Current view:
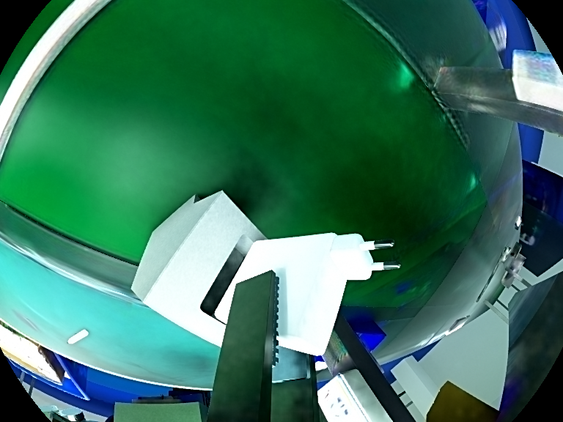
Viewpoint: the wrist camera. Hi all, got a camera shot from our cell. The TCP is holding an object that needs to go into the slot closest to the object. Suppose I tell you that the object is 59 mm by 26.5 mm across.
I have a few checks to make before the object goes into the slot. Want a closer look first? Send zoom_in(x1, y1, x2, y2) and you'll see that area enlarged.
zoom_in(170, 100, 480, 410)
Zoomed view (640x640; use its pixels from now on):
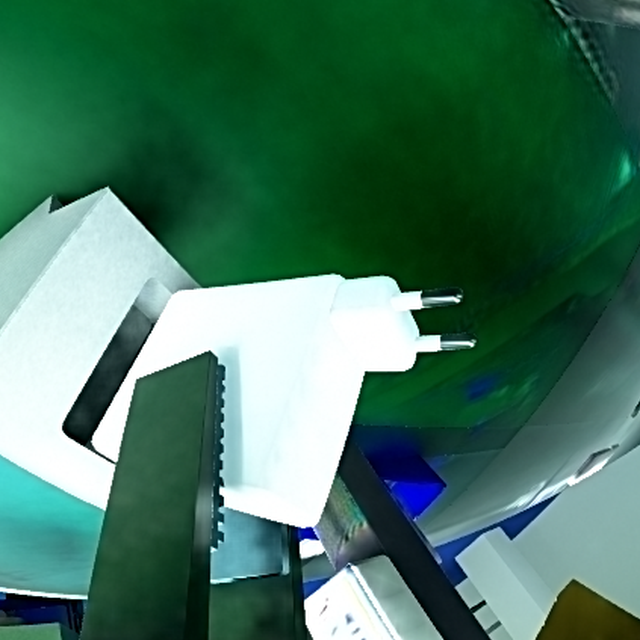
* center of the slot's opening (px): (136, 371)
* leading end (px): (157, 383)
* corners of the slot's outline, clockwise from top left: (151, 273), (200, 321), (124, 470), (57, 430)
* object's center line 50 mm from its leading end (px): (288, 396)
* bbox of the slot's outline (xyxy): [57, 273, 200, 470]
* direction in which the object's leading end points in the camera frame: [-0.75, 0.16, 0.64]
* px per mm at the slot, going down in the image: 3.0
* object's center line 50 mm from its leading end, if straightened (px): (285, 397)
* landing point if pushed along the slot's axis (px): (149, 381)
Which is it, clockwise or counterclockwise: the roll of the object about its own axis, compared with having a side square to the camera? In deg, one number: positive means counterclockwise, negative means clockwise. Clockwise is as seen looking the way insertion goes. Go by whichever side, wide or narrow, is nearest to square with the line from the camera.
-25
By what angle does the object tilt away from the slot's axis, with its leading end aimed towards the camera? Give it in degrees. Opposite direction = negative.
1
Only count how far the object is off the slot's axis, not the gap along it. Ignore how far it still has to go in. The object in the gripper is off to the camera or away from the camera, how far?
Away from the camera, 5.5 mm.
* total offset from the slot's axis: 6.2 mm
